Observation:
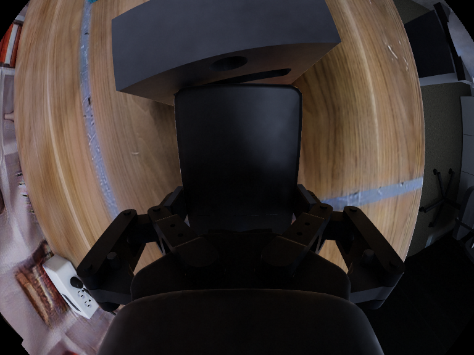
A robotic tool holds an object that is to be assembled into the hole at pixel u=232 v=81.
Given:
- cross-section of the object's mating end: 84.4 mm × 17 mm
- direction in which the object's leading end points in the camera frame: [-0.02, -0.93, -0.38]
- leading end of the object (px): [238, 84]
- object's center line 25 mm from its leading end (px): [238, 121]
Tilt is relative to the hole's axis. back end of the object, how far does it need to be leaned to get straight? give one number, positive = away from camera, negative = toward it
-7.3°
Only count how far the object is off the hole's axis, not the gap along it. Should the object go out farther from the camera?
Yes
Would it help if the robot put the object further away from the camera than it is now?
Yes
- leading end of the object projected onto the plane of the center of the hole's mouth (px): [235, 73]
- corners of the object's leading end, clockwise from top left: [177, 86], [298, 84], [292, 86], [184, 88]
